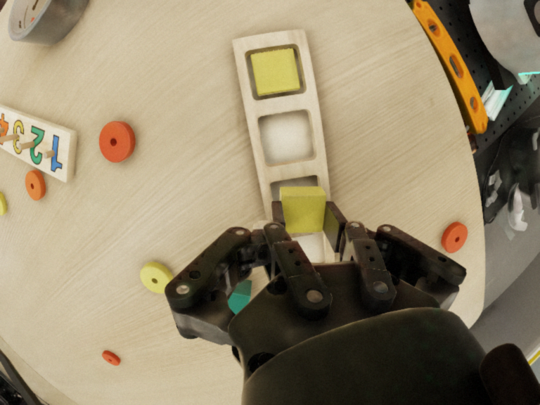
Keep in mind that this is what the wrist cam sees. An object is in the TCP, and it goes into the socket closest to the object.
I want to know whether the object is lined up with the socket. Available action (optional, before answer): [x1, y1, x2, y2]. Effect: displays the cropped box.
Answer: [250, 140, 360, 250]
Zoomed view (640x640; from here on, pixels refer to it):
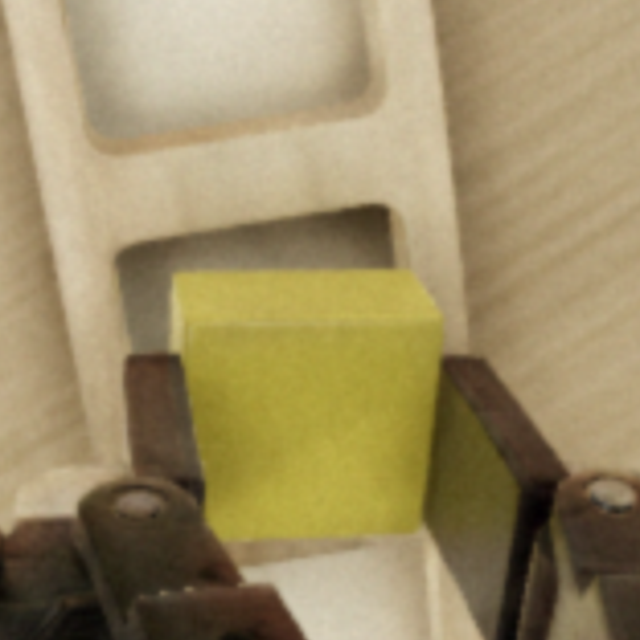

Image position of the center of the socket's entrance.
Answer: (275,360)

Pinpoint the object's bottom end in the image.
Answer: (288,377)

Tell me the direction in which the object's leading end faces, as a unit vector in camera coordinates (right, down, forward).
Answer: [-0.05, -0.41, 0.91]

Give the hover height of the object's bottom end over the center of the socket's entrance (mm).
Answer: 4.9

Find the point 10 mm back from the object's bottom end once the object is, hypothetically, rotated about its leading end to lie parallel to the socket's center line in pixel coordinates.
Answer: (297,405)

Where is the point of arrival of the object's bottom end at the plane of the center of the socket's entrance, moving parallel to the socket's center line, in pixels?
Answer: (283,364)

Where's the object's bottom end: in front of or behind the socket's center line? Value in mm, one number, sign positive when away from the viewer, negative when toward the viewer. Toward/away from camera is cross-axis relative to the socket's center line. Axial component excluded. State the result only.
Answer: 1.0

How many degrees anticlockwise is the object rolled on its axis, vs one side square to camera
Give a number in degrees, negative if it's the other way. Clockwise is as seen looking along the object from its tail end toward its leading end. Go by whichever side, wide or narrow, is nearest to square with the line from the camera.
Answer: -23

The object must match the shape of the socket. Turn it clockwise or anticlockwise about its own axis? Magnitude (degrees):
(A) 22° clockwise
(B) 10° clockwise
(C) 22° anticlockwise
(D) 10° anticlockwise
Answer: D

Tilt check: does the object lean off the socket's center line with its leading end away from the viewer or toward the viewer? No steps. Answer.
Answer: toward
